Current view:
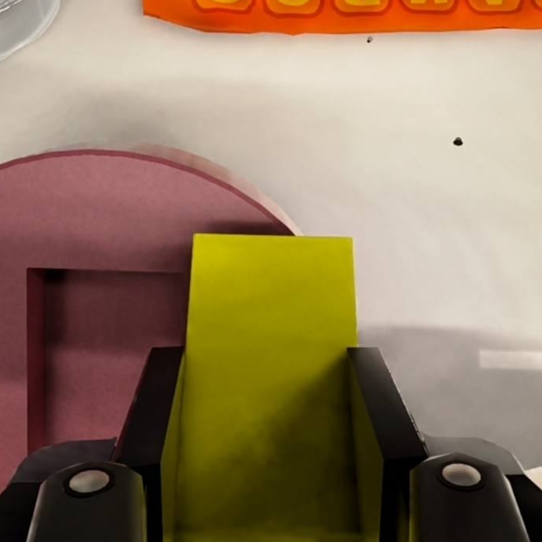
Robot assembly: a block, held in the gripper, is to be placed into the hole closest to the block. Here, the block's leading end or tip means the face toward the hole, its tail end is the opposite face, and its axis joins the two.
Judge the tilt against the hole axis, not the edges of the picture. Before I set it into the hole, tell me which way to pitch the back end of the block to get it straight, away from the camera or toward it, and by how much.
Away from the camera by 18°
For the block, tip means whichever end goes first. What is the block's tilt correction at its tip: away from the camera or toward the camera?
The tip needs 18° toward the camera.
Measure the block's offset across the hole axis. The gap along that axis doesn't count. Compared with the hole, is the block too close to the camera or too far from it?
Too close
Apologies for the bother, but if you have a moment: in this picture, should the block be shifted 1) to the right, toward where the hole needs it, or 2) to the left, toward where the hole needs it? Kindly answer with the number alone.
2
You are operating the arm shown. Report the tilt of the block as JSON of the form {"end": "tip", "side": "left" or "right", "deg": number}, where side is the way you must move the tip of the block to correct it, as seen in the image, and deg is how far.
{"end": "tip", "side": "left", "deg": 3}
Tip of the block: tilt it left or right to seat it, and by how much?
Left by 3°
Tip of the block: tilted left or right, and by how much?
Right by 3°
